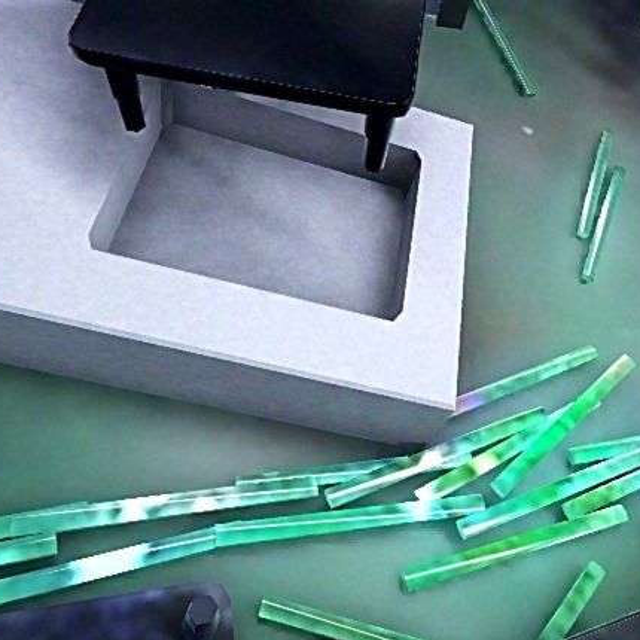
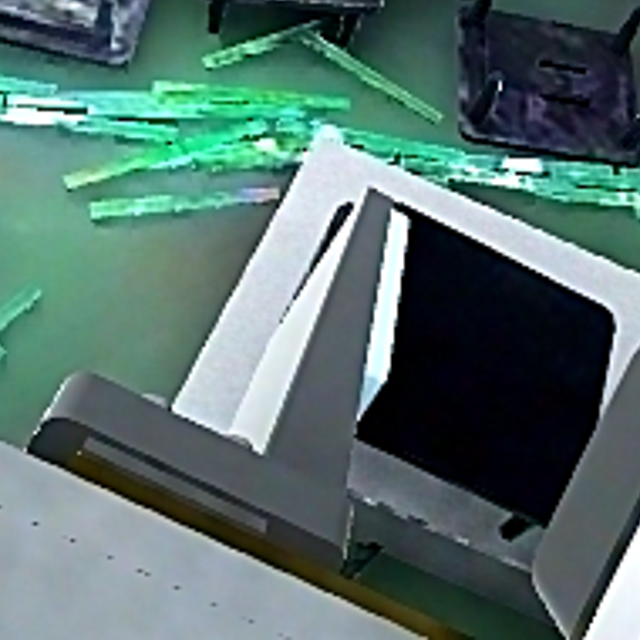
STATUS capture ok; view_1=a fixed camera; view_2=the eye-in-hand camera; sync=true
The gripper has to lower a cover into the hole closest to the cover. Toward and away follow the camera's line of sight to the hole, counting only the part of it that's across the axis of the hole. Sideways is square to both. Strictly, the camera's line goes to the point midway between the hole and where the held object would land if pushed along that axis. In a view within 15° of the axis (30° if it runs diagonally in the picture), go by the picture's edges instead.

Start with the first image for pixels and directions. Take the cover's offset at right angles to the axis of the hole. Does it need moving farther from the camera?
No.

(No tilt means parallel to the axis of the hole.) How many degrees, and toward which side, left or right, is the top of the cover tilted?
8 degrees, left

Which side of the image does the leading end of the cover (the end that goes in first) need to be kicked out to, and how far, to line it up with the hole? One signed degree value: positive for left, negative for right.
8°

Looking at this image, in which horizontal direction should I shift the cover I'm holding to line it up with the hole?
To the right.

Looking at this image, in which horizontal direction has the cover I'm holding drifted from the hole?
To the left.

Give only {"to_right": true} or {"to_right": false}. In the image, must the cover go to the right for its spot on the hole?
{"to_right": true}

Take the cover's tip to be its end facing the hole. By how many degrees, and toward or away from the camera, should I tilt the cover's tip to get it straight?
3 degrees, toward the camera.
